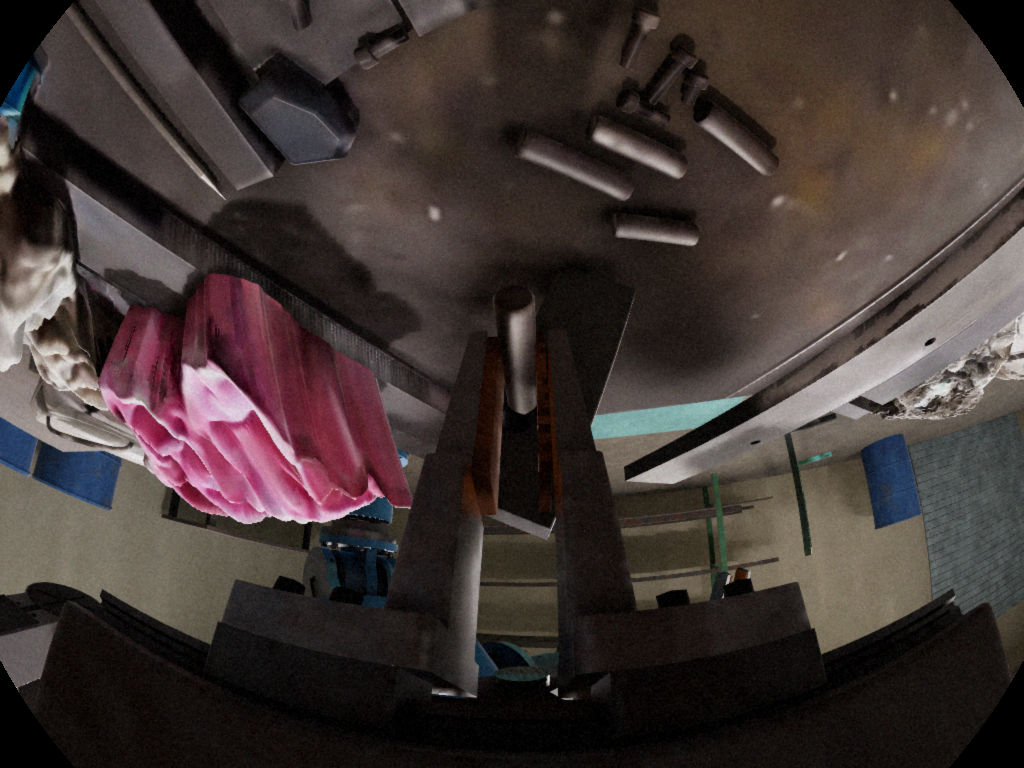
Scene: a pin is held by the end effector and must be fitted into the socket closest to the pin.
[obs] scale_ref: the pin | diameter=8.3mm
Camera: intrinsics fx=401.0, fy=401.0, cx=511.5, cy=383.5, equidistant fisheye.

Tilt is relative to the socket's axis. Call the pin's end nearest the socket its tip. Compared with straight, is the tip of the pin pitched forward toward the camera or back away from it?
The tip is pitched forward toward the camera.
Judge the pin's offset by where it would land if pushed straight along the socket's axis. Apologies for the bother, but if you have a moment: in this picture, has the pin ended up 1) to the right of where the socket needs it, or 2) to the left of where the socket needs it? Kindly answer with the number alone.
1
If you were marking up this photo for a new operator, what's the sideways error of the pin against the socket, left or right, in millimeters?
Right, 1.9 mm
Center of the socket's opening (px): [517, 417]
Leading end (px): [523, 410]
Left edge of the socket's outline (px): [501, 419]
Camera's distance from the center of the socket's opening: 11.8 cm
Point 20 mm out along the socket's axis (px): [514, 386]
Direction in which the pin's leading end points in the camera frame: [0.07, 0.57, 0.82]
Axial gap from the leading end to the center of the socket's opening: 4.8 mm
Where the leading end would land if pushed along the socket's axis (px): [524, 417]
